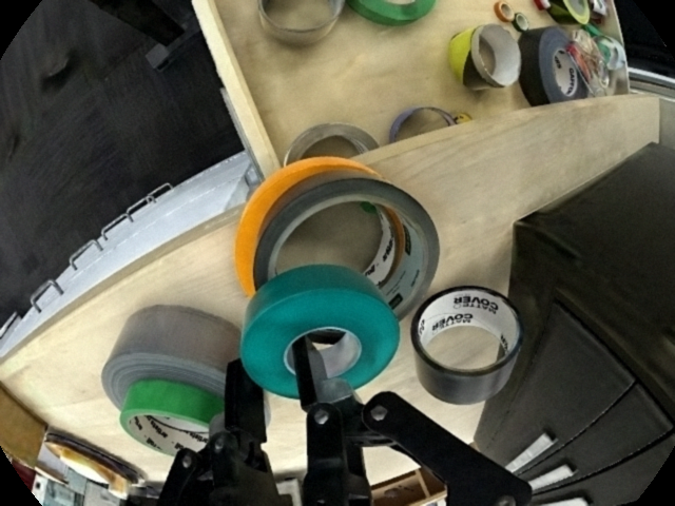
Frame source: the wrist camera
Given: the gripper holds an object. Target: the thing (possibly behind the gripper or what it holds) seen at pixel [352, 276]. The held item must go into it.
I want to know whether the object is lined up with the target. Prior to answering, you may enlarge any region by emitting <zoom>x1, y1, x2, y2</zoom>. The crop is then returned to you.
<zoom>130, 110, 510, 490</zoom>
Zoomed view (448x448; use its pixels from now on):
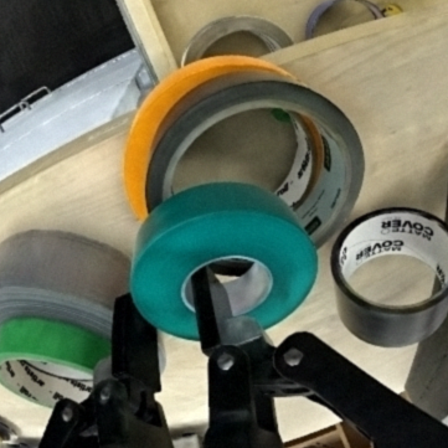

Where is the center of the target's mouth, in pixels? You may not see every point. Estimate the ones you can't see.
[262, 196]

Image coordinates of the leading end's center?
[220, 256]

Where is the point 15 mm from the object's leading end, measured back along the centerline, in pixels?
[225, 281]

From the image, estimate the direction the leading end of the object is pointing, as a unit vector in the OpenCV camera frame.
[-0.21, -0.43, 0.88]

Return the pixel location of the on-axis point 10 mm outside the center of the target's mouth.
[269, 210]

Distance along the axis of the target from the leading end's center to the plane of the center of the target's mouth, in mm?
7 mm

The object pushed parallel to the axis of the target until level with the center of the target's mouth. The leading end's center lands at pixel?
[217, 245]

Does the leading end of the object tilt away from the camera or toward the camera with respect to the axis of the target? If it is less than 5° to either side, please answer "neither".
neither

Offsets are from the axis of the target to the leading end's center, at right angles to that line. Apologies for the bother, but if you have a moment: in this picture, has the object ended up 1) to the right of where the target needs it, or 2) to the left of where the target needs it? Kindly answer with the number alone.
2

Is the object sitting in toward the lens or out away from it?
out

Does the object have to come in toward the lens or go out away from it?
in

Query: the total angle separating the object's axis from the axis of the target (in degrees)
2°
